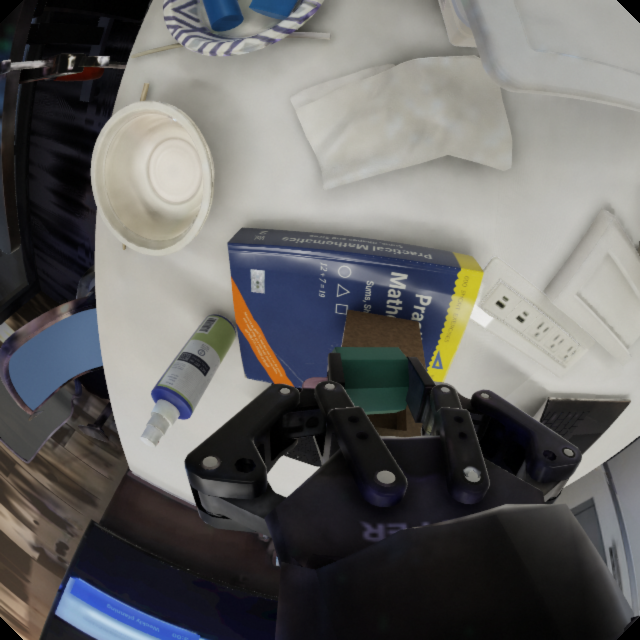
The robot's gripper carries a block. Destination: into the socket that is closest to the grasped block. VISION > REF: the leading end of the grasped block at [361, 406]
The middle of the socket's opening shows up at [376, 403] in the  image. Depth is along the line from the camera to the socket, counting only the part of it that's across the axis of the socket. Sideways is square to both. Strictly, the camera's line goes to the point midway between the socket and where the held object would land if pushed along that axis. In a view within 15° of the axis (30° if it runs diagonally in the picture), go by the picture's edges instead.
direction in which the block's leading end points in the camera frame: [-0.08, 0.93, 0.35]
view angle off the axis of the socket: 40 deg
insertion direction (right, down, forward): [-0.09, 0.80, 0.60]
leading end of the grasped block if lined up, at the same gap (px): [380, 392]
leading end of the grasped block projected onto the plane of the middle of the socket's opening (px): [358, 417]

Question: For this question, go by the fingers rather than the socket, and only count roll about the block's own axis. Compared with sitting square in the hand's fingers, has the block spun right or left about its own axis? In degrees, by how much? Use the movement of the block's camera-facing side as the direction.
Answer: right, 8 deg

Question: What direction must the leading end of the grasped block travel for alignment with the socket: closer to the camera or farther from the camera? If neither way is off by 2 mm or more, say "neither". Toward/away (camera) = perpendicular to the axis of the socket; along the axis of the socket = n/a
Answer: farther

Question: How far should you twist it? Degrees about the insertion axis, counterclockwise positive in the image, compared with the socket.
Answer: -15

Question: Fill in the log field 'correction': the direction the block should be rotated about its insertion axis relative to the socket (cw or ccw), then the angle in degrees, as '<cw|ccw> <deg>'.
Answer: cw 15

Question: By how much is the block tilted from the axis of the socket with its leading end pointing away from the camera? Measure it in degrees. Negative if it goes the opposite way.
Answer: -15

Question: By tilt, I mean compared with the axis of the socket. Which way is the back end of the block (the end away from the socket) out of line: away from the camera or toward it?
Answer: Away from the camera
